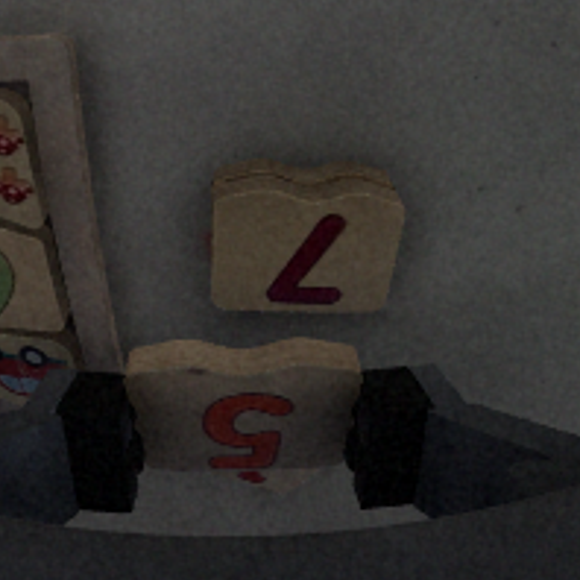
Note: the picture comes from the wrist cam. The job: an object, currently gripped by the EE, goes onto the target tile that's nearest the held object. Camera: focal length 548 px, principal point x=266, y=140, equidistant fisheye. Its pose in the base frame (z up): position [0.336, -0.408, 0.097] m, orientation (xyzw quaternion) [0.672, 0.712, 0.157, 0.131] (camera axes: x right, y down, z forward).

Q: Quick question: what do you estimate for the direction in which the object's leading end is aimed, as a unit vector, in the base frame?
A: [0.02, -0.02, -1.00]
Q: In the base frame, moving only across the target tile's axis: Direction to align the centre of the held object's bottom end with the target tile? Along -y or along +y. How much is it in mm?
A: +y, 11.1 mm
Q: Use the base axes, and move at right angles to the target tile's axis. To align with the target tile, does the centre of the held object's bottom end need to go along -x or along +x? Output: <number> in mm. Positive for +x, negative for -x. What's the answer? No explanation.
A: -12.4
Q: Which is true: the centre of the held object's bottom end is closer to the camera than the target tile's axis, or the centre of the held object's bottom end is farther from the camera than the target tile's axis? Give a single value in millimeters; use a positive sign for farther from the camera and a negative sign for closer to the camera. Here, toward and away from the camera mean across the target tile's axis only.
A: +11.0
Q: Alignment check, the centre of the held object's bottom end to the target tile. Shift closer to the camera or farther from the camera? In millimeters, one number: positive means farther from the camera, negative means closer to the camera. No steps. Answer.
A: -11.0
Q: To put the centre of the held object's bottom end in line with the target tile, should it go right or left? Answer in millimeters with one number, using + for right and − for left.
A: +12.5
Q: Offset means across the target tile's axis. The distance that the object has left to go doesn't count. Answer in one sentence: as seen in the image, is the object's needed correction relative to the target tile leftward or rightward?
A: Its needed correction is rightward.
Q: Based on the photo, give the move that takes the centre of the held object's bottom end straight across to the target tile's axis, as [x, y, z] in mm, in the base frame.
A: [-12.4, 11.1, 0.0]
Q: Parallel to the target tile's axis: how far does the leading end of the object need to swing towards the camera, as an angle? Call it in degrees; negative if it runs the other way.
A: +1
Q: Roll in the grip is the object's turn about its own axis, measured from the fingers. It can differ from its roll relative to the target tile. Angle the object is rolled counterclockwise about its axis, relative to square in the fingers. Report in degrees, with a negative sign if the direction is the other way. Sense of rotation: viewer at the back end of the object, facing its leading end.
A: 0
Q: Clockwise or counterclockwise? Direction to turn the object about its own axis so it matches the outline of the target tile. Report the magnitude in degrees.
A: clockwise, 3 degrees
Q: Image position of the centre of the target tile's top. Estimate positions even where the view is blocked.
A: x=306, y=256
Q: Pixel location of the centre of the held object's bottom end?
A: x=243, y=398
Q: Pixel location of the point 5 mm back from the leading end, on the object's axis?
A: x=244, y=421
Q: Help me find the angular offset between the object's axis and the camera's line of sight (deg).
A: 49 degrees
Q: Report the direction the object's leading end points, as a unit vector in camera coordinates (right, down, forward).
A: [-0.05, -0.38, 0.92]
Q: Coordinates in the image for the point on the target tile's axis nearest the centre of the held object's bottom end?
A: x=319, y=348
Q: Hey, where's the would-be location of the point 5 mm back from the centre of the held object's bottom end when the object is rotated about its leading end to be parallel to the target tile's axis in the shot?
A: x=243, y=421
